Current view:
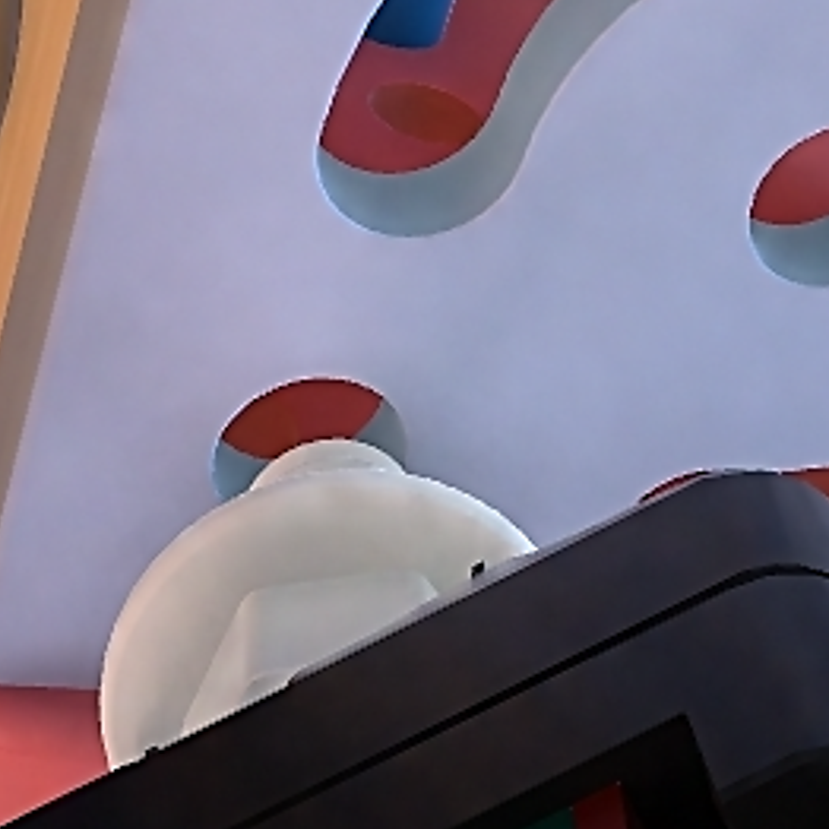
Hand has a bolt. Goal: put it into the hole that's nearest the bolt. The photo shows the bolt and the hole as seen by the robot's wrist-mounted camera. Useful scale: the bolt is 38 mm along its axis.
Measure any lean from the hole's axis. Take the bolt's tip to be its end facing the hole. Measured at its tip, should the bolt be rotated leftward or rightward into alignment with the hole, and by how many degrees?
Leftward, 3.8°
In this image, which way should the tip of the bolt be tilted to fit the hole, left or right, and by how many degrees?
Left, 3.8 degrees
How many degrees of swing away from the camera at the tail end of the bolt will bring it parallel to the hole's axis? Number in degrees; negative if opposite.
13.9
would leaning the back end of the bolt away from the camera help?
yes
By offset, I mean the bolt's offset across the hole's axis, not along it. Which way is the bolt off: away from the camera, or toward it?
away
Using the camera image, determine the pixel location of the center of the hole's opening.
(310, 457)
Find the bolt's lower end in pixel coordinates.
(331, 505)
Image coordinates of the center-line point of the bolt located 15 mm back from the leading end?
(340, 603)
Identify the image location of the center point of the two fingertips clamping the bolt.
(357, 752)
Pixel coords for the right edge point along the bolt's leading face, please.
(410, 486)
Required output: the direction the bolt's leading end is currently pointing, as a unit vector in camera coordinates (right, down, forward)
[-0.15, -0.25, 0.96]
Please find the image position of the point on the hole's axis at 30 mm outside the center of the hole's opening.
(376, 738)
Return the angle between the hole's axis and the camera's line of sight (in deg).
40.4
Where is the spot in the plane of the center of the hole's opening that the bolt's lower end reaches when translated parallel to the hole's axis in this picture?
(327, 489)
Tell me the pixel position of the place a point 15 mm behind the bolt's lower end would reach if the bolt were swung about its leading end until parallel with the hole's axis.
(363, 638)
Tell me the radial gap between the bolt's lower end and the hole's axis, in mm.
3.7
